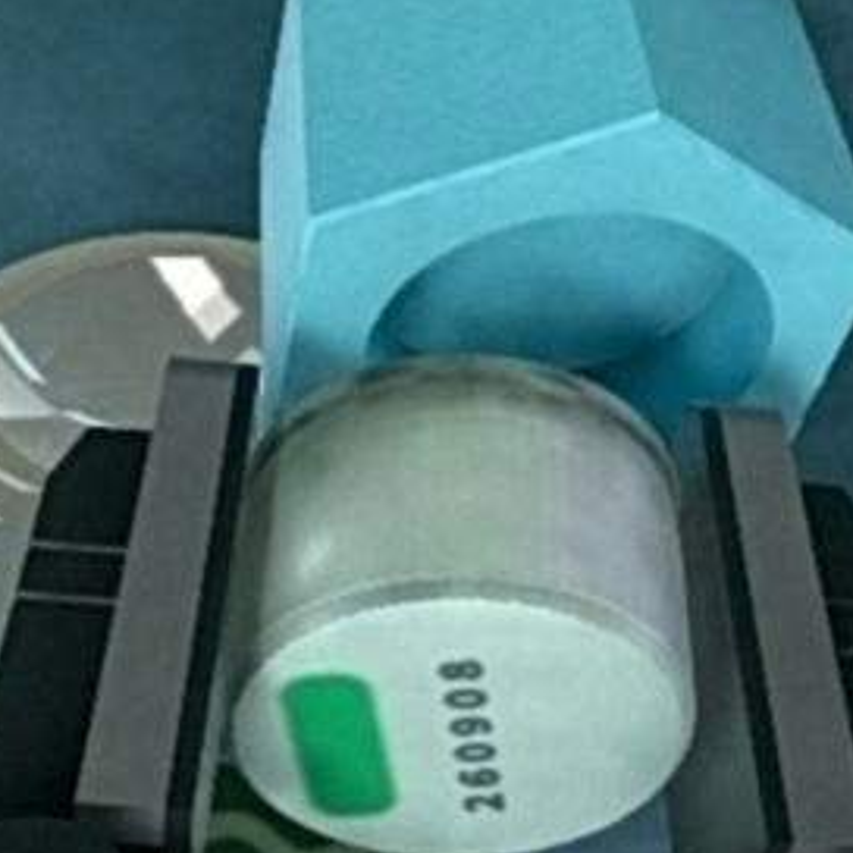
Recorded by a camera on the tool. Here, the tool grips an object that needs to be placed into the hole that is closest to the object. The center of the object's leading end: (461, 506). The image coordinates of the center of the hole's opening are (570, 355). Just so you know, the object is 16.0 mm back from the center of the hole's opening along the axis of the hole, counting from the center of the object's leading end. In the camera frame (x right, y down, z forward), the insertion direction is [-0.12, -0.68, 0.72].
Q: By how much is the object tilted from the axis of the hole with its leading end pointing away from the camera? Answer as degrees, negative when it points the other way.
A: +7
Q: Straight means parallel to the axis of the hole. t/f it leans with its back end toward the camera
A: true
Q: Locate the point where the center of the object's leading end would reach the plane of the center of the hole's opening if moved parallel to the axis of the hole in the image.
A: (443, 345)
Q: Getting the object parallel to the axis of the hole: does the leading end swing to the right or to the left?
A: left
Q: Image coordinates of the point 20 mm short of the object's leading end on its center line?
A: (458, 738)
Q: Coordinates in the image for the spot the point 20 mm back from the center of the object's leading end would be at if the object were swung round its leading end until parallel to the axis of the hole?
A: (488, 752)
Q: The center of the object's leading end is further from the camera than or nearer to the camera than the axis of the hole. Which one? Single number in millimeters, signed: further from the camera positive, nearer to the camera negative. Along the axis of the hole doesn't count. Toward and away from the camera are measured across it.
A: -4
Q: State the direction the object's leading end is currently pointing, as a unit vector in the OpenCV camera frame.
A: [-0.02, -0.60, 0.80]
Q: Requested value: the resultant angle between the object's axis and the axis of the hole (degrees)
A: 9°
